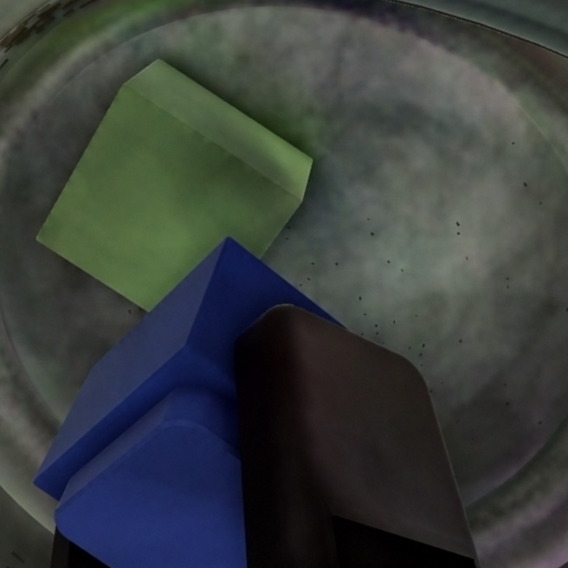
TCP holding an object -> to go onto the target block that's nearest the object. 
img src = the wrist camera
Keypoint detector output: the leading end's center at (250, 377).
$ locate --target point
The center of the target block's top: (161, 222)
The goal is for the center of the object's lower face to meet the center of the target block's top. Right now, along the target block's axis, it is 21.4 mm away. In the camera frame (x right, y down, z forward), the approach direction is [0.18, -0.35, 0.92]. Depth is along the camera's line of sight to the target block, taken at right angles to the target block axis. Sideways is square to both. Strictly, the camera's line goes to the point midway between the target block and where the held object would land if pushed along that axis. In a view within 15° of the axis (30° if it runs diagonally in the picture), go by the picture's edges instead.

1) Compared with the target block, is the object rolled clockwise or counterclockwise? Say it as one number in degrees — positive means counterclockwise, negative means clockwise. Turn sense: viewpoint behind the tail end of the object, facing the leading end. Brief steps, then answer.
Across its leading end, its midline runs from (154, 306) to (341, 446)
Matched to the target block, that would run from (146, 315) to (351, 438)
So it's rolled about 8° clockwise
=> -8
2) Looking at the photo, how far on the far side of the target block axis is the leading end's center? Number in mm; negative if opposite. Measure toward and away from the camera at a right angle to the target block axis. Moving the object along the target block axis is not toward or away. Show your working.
Leading end at (250, 377), target block at (161, 222)
Gap along the axis ≈ 21.4 mm
Pushed straight on, it lands at (271, 294)
Its miss has a component of 22.7 px farther from the camera
Scale that way ≈ 5.59 px/mm
Offset = 22.7 / 5.59 = 4.1 mm
=> 4.1
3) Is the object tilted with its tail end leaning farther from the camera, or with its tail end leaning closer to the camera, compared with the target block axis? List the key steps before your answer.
If it were straight, the object would be seen about 38° from end-on
It's seen about 46° from end-on
Its tail end leans 46 - 38 = 8° farther from the camera, so its leading end points closer to the camera
=> Farther
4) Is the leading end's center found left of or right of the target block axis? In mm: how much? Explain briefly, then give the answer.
Leading end at (250, 377), target block at (161, 222)
Gap along the axis ≈ 21.4 mm
Pushed straight on, it lands at (271, 294)
Its miss has a component of 129.1 px right
Scale that way ≈ 6.41 px/mm
Offset = 129.1 / 6.41 = 20.1 mm
=> Right, 20.1 mm
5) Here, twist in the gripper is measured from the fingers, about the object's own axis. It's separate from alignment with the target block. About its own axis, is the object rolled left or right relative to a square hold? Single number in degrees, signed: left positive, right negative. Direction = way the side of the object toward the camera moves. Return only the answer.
-1
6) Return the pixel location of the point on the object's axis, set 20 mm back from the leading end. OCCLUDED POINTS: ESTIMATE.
(213, 512)
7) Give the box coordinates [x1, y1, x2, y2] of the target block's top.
[32, 82, 304, 345]
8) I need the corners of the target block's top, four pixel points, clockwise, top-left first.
(121, 82), (304, 201), (197, 345), (32, 240)
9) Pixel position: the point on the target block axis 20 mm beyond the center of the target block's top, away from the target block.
(120, 286)
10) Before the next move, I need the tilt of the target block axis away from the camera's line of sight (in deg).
30 deg
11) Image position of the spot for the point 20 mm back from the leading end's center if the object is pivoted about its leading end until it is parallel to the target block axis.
(220, 495)
